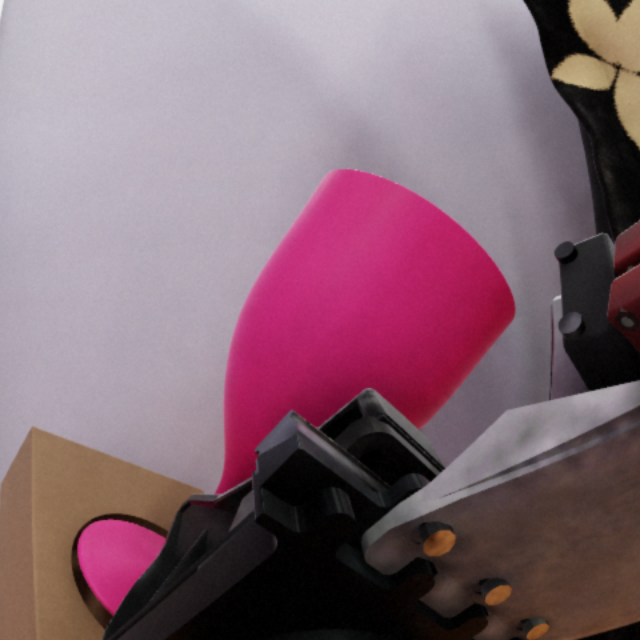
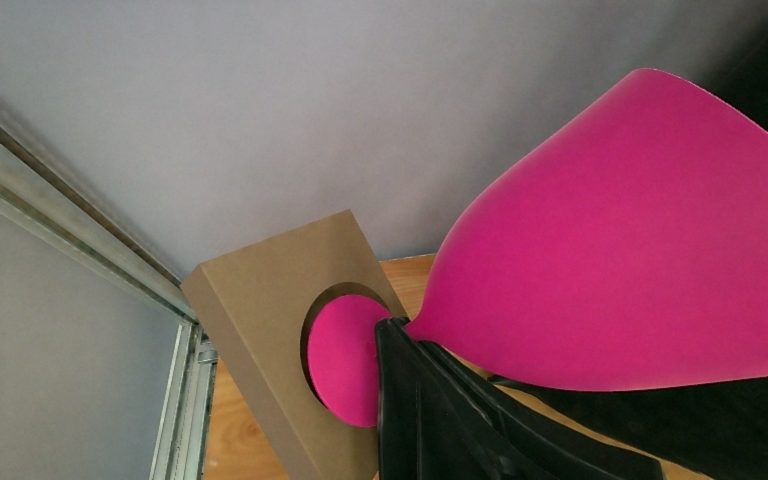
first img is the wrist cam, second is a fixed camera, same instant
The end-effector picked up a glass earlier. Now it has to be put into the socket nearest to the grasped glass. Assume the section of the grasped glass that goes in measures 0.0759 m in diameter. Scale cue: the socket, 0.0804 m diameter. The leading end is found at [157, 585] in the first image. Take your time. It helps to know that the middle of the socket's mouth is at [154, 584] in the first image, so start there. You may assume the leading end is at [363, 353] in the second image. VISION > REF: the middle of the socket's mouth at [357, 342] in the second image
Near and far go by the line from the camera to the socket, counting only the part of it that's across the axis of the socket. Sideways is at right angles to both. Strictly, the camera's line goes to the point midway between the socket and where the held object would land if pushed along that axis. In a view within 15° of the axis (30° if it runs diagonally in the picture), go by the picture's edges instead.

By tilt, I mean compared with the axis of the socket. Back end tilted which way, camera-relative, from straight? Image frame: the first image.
Away from the camera.

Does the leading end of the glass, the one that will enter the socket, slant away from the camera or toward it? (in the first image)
toward

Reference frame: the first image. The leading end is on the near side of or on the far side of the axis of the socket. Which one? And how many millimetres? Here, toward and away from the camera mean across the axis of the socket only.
6.8 mm to the near side

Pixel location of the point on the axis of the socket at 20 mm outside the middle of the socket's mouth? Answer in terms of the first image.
[181, 557]

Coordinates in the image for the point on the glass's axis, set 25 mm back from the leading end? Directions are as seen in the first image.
[192, 542]

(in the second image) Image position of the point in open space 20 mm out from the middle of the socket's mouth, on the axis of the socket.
[377, 338]

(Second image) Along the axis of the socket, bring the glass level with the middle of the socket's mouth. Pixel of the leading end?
[357, 354]

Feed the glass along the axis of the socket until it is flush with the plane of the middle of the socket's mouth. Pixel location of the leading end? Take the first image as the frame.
[149, 593]
